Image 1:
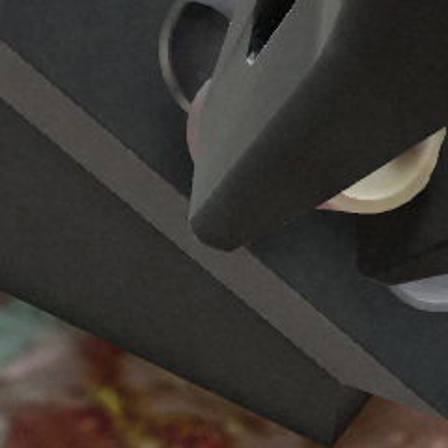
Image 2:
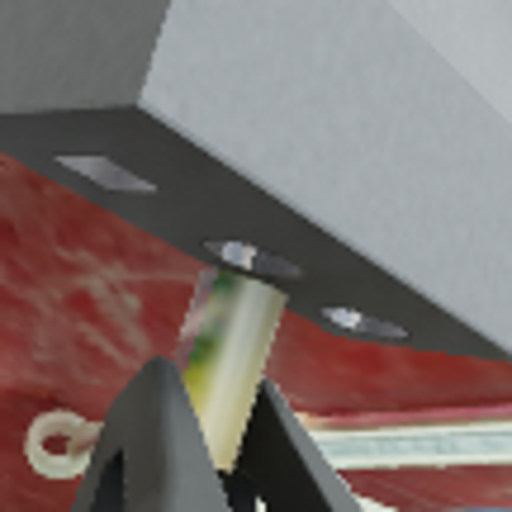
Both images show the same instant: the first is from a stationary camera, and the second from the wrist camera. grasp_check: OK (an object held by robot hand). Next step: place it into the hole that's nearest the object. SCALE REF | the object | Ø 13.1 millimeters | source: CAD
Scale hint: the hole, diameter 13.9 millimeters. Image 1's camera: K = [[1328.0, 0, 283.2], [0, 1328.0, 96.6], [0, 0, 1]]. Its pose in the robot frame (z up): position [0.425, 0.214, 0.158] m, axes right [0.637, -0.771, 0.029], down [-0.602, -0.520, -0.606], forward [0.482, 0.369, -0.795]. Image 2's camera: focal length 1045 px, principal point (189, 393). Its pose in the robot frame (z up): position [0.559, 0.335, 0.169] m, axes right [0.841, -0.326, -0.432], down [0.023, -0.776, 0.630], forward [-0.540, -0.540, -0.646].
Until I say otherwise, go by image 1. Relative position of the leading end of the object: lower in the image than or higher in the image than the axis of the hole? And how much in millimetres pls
7.8 mm lower
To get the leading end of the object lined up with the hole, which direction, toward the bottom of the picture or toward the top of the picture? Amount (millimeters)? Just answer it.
7.8 mm up
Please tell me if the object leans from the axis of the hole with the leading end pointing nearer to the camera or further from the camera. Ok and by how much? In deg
0°
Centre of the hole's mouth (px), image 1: (236, 51)
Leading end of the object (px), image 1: (251, 131)
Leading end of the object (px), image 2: (243, 284)
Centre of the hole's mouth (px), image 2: (252, 258)
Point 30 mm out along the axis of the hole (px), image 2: (188, 462)
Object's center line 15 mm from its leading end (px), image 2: (213, 380)
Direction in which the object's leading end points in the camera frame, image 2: [0.30, -0.95, 0.06]
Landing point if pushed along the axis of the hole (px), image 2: (248, 270)
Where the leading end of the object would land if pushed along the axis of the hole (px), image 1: (243, 132)
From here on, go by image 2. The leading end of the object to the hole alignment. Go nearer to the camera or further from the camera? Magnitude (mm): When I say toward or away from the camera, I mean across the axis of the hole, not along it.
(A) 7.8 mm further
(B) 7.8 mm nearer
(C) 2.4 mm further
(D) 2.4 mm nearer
B
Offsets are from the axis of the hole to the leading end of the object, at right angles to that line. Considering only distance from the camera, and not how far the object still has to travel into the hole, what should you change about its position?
Move it closer to the camera
